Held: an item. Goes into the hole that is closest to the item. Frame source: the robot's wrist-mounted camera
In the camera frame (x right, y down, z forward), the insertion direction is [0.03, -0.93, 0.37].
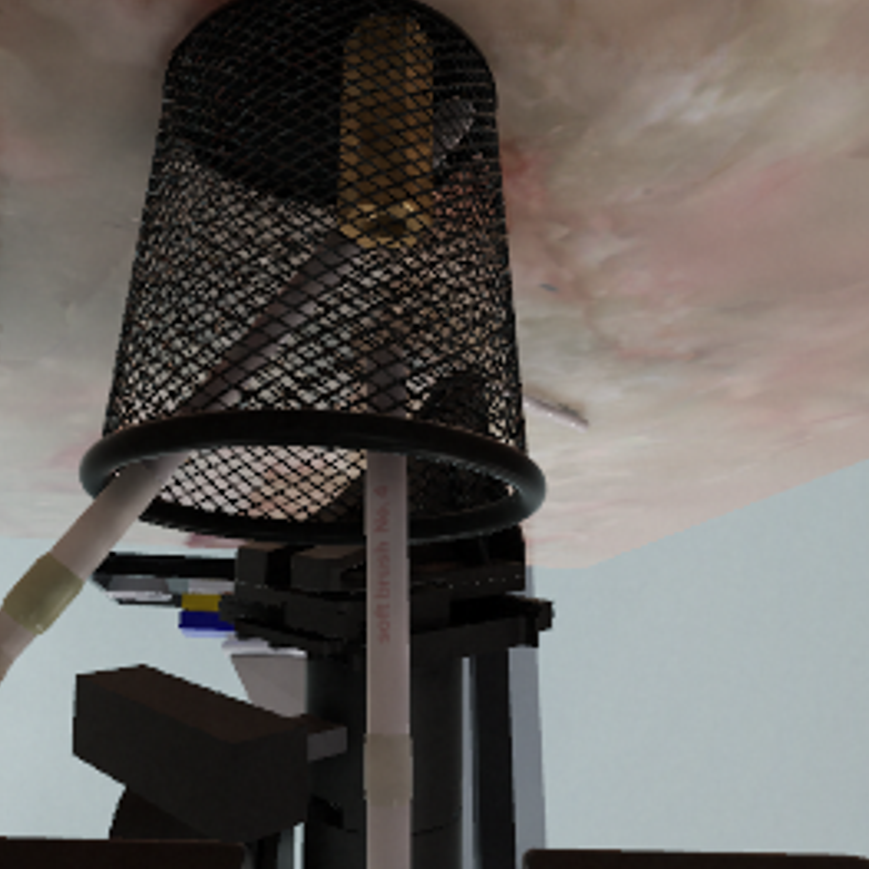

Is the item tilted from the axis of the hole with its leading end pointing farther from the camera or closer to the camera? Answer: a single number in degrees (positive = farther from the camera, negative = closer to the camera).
-6
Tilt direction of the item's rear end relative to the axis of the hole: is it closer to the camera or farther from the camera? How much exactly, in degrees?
Farther, 6 degrees
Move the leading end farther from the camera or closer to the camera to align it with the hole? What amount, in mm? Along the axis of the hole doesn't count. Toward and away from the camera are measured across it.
Closer, 4.9 mm
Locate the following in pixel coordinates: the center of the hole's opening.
[385, 226]
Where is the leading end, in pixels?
[385, 342]
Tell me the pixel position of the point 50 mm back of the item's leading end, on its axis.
[387, 620]
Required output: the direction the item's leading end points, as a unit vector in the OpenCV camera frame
[0.01, -0.96, 0.28]
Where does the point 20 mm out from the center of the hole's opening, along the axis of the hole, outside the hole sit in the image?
[383, 321]
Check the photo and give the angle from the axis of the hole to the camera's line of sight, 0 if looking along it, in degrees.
59 degrees
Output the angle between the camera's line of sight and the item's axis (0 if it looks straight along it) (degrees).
72 degrees
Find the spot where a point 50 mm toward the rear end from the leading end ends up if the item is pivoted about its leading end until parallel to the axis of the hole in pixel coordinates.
[381, 618]
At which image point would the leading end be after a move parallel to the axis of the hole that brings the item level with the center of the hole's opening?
[386, 239]
